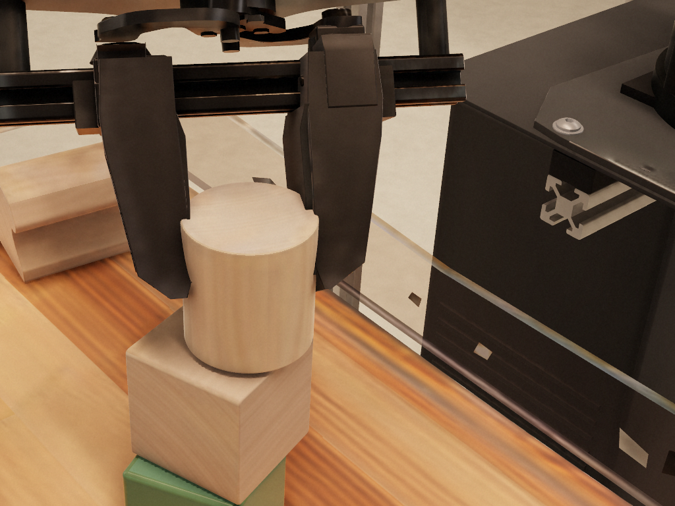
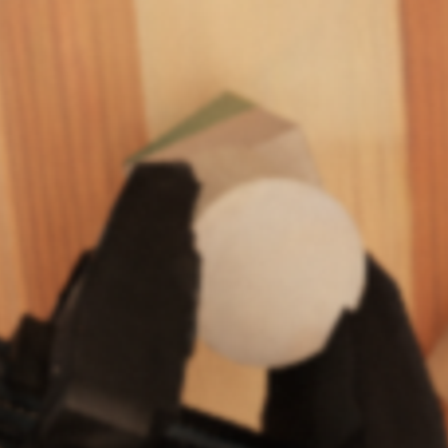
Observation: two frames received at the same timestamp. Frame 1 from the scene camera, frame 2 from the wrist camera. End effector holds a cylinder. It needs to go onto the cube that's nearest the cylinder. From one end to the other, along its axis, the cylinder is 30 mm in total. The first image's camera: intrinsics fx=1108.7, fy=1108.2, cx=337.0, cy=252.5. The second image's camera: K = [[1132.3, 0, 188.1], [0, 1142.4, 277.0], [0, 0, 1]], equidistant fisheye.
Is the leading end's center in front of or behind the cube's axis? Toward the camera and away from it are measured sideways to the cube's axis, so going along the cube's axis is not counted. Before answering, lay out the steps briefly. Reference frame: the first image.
The first image: leading end at (249, 333), cube at (221, 340)
The second image: leading end at (226, 229), cube at (257, 239)
Let g be the gap along the axis, d the offset away from the first image's camera, and s the offset to the right in the first image
s ≈ 6.0 mm
In the first image it looks 1.5 mm out along the axis: 0.79 g + 0.61 d - 0.01 s = 1.5
In the second image it looks 2.3 mm across the axis (down is positive): 0.98 d + 0.21 s = 2.3
Solving: g = 1.2 mm, d = 1.1 mm
Final answer: behind
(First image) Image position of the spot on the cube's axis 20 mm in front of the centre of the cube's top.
(221, 263)
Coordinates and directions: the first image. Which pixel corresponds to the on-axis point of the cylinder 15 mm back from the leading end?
(249, 276)
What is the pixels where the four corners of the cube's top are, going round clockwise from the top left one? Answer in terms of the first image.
(123, 350), (205, 286), (315, 331), (239, 403)
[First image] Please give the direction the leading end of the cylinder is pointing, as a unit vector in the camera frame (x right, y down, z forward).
[-0.05, 0.83, 0.55]
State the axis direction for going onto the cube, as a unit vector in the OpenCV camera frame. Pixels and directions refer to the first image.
[-0.06, 0.84, 0.55]
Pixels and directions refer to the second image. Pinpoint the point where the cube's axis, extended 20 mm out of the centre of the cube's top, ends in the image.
(288, 269)
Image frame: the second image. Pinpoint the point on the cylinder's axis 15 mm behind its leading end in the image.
(248, 250)
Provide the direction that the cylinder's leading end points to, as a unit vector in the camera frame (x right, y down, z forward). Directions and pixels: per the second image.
[-0.19, -0.26, 0.95]
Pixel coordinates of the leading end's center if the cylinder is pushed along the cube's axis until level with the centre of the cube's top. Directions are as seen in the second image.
(225, 227)
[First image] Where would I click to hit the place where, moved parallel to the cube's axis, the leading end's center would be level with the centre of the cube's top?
(249, 337)
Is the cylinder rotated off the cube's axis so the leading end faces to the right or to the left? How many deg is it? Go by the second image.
1° left
